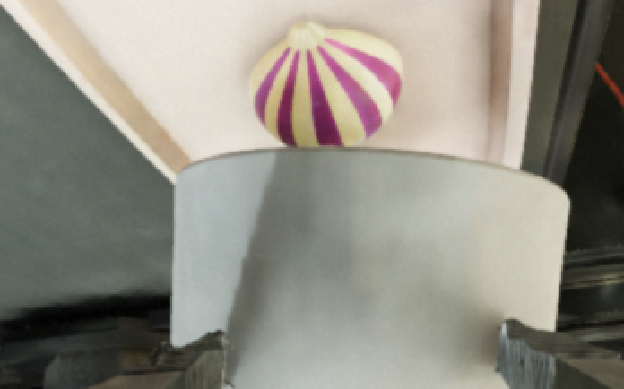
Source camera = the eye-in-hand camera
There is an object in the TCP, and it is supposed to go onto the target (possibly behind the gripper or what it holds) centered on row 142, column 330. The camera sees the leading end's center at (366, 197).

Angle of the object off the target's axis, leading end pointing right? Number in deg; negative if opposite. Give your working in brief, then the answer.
Leading end at (366, 197)
50 mm back along its center line: (356, 349)
If it were straight, that would be at (382, 344)
The difference has a component of 26.5 px left
At about 3.21 px/mm, that's 26.5 / 3.21 = 8.3 mm
Its back end leans asin(8.3 / 50) = 10° that way, so its leading end points right
Final answer: 10
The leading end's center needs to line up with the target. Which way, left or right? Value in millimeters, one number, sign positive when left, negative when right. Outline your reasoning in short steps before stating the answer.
Leading end at (366, 197), target at (330, 142)
Gap along the axis ≈ 23.1 mm
Pushed straight on, it lands at (360, 139)
Its miss has a component of 30.3 px right
Scale that way ≈ 2.88 px/mm
Offset = 30.3 / 2.88 = 10.5 mm
Final answer: 10.5
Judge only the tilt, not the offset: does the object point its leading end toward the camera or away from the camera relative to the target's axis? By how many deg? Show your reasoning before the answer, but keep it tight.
If it were straight, the object would be seen about 62° from end-on
It's seen about 78° from end-on
Its back end leans 78 - 62 = 16° away from the camera, so its leading end points toward the camera
Final answer: Toward, 16°
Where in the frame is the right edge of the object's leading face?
(559, 209)
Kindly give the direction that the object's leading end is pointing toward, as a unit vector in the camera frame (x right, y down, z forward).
[0.08, -0.99, 0.12]
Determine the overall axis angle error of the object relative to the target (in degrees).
18°
